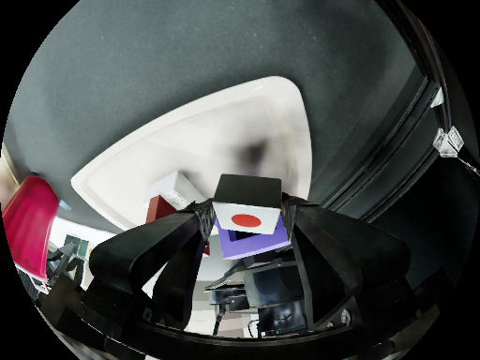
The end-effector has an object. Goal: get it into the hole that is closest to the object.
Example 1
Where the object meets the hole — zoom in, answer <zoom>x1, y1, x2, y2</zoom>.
<zoom>200, 180, 300, 280</zoom>
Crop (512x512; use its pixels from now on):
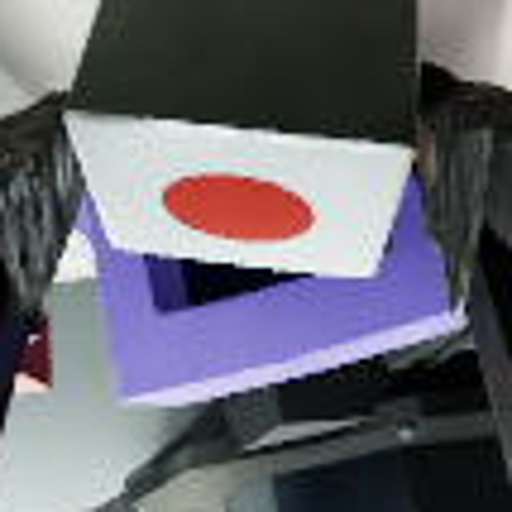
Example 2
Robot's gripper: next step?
Tilt the object's tail end 11° left and 13° down in the image, pivoting on its leading end. Turn it 20° counterclockwise, as seen from its tail end. Move the object 2 mm left. Then slide it straight in.
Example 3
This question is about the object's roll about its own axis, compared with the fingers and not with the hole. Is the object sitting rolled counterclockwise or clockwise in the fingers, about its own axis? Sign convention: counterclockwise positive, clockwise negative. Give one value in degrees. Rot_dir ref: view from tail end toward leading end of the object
-8
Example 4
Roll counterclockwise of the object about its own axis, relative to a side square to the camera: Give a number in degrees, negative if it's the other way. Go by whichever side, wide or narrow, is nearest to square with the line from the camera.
-11
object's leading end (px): [250, 202]
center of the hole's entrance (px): [255, 221]
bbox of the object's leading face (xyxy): [109, 129, 383, 281]
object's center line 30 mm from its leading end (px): [243, 83]
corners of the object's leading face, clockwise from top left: [139, 129], [383, 154], [374, 281], [109, 249]
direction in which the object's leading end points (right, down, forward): [0.07, 0.65, 0.76]
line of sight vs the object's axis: 27°
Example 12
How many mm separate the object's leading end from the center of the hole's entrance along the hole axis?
Hard to tell at this size: roughly 9 to 24 mm. A closer look would help.
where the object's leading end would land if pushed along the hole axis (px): [267, 220]
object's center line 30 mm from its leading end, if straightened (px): [191, 140]
